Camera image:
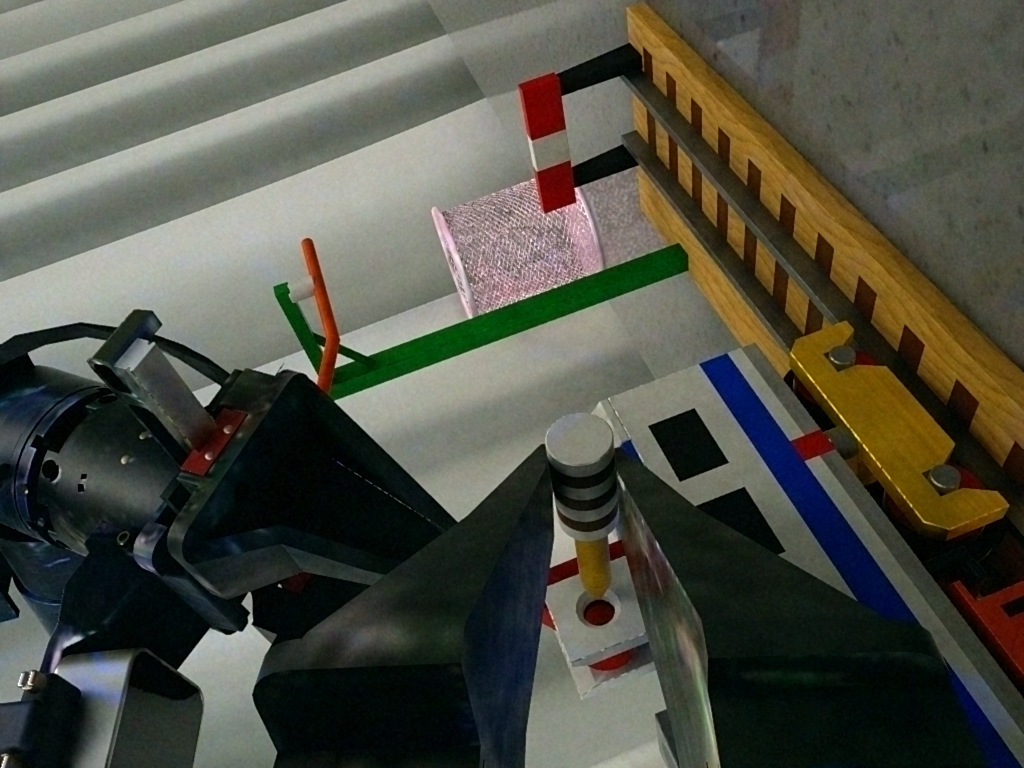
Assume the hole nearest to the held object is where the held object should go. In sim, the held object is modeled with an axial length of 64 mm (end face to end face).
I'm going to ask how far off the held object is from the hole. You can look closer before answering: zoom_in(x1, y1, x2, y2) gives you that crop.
zoom_in(520, 530, 660, 670)
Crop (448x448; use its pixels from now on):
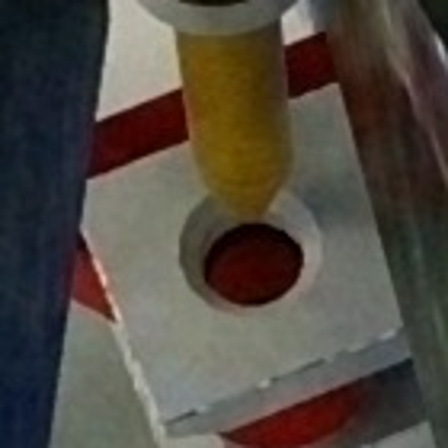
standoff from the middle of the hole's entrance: 2.6 mm
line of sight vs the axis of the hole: 25.3°
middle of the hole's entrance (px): (248, 249)
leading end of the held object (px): (249, 204)
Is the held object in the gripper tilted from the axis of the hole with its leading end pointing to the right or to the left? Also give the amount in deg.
1.2° left
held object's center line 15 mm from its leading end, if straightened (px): (234, 116)
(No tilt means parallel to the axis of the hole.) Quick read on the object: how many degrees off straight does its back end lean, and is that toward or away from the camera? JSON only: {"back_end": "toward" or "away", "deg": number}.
{"back_end": "away", "deg": 3.1}
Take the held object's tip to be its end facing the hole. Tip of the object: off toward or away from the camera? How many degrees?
Toward, 3.1°
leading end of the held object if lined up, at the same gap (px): (246, 235)
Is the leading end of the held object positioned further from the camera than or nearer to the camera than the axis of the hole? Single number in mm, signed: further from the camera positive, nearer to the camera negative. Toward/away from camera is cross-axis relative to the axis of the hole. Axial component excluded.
2.6
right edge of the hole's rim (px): (311, 240)
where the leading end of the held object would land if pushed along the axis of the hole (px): (251, 218)
